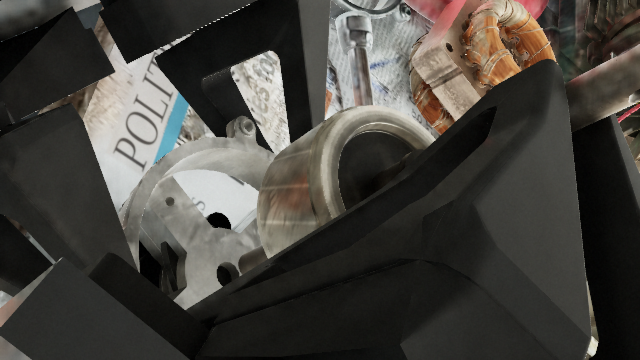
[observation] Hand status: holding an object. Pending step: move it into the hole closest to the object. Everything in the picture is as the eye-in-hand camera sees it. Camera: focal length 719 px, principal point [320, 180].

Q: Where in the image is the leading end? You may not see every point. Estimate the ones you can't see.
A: [249, 265]

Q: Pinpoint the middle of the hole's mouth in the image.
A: [228, 275]

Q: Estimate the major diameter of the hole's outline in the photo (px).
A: 27 px

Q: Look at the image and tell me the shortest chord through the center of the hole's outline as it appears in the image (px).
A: 22 px

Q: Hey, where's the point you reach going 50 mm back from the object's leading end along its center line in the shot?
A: [351, 215]

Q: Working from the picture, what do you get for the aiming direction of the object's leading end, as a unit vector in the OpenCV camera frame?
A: [-0.57, 0.34, 0.75]

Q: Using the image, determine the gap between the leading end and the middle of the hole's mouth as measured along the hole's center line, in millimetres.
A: 6.5 mm

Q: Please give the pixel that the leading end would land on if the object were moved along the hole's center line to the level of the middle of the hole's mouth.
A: [237, 271]

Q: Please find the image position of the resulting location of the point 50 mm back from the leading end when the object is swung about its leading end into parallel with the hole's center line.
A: [368, 213]

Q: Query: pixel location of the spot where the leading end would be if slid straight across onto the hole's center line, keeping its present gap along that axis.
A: [240, 269]

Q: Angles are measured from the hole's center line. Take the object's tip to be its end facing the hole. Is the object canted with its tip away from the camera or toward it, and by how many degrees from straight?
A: Tip away from the camera, 7°

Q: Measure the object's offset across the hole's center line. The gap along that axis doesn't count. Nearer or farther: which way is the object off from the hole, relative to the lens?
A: Farther

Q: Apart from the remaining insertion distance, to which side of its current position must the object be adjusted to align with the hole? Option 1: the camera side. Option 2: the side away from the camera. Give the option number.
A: 1
